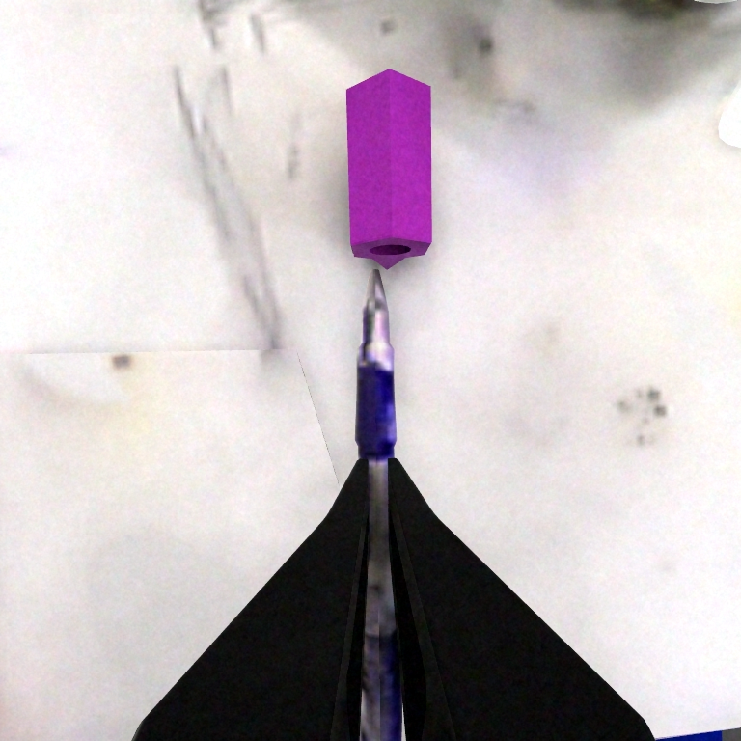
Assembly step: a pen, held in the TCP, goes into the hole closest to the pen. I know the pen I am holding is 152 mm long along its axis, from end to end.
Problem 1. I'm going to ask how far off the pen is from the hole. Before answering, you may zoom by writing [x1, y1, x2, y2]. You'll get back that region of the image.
[270, 230, 470, 430]
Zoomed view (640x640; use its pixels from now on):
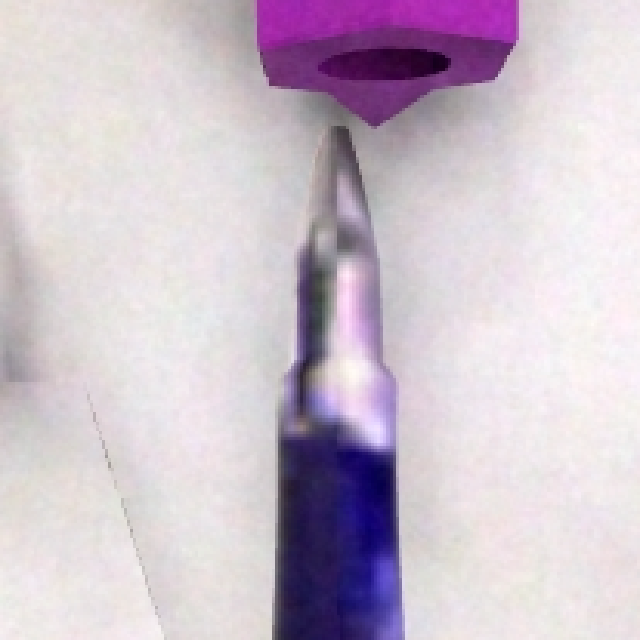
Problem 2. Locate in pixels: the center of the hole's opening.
(384, 66)
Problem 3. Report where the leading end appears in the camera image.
(335, 130)
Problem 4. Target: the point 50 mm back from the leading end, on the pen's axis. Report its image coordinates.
(341, 621)
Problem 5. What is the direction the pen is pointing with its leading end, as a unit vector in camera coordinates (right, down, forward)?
[-0.01, -1.00, 0.08]
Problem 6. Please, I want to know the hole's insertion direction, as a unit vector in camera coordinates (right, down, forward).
[-0.02, -1.00, -0.09]
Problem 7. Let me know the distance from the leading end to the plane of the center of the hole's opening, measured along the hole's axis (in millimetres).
5.8 mm
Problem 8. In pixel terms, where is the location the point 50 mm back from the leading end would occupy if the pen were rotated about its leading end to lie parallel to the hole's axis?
(345, 608)
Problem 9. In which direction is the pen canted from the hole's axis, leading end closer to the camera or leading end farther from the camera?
Farther
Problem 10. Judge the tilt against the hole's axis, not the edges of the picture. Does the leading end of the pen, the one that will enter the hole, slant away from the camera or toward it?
away
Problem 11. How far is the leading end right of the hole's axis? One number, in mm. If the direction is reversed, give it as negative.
-5.1
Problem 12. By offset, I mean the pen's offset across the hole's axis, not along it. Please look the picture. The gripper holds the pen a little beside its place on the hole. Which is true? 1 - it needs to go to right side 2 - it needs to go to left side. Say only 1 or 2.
1
